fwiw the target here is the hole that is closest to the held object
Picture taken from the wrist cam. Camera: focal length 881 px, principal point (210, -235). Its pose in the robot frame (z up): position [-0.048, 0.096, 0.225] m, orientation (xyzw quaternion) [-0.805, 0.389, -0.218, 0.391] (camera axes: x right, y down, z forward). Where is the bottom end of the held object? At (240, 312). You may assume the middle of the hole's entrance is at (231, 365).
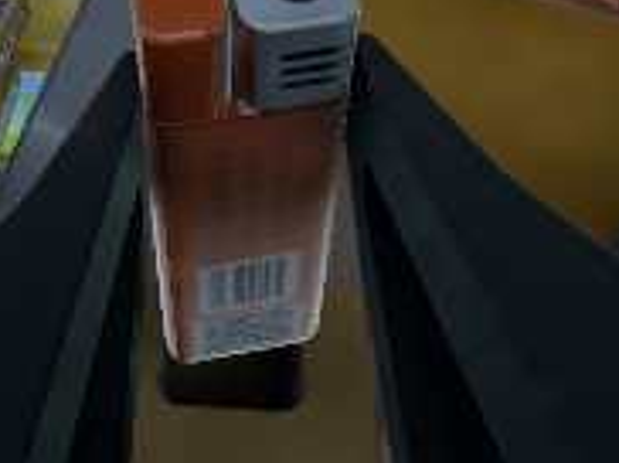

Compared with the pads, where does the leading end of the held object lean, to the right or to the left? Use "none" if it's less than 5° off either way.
none
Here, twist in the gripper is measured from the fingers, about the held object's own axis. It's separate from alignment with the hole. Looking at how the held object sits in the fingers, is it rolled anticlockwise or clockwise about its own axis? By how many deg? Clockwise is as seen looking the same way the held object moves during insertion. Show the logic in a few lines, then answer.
Across its leading end, its midline runs from (164, 326) to (313, 298)
Square in the fingers, that would run from (164, 313) to (316, 311)
So it's rolled about 9° anticlockwise
Final answer: anticlockwise, 9°
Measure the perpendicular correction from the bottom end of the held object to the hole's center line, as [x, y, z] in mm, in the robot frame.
[-0.3, 0.0, 0.0]
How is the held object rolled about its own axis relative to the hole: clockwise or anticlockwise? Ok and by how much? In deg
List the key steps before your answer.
Across its leading end, its midline runs from (164, 326) to (313, 298)
Matched to the hole, that would run from (164, 309) to (316, 315)
So it's rolled about 11° anticlockwise
Final answer: anticlockwise, 11°
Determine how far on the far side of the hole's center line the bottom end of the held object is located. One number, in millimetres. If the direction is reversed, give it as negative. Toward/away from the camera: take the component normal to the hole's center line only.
0.3
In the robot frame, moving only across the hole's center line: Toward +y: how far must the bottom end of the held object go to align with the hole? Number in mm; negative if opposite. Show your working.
Move to the right ≈ -0.1 mm, along [0.44, -0.90, 0.00]
Move further from the camera ≈ -0.3 mm, along [0.90, 0.44, 0.00]
y: -0.1 × -0.9 + -0.3 × 0.44 = 0.0 mm
Final answer: 0.0
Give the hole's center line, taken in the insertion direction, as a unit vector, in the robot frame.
[0.00, 0.00, -1.00]
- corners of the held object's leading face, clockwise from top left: (160, 287), (305, 261), (323, 338), (169, 368)
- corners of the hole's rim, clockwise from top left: (161, 320), (302, 329), (305, 412), (155, 403)
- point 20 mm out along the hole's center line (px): (238, 317)
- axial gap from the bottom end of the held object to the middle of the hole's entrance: 21.4 mm
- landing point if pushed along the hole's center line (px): (232, 363)
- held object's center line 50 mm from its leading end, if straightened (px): (265, 149)
